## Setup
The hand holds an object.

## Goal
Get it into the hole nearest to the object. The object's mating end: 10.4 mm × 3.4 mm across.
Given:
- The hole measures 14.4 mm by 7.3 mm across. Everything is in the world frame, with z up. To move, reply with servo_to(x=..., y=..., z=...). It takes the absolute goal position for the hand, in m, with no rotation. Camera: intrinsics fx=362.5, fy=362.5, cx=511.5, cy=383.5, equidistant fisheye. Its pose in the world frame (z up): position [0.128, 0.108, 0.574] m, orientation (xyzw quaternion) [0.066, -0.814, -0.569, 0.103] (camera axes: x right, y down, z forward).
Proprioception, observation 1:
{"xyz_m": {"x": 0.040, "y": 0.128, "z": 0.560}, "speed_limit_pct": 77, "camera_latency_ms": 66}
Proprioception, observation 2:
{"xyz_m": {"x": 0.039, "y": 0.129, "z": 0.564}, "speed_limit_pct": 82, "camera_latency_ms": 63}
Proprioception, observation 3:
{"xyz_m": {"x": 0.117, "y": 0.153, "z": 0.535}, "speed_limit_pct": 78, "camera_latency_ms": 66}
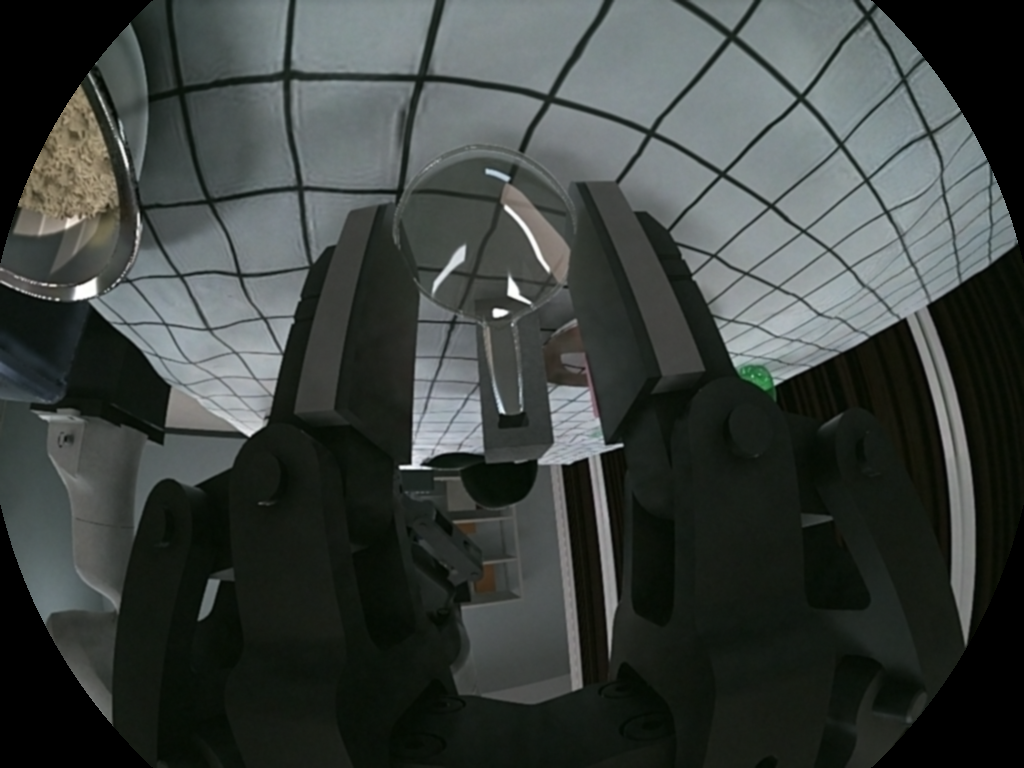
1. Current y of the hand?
0.153
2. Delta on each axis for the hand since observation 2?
{"x": 0.078, "y": 0.024, "z": -0.029}
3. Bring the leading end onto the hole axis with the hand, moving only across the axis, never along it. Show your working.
Now at {"x": 0.117, "y": 0.153, "z": 0.535}
Move by {"x": -0.001, "y": 0.000, "z": 0.003}
x: 0.117 - 0.001 = 0.116
y: 0.153 + 0.000 = 0.153
z: 0.535 + 0.003 = 0.538
Answer: servo_to(x=0.116, y=0.153, z=0.538)
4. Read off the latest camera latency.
66 ms
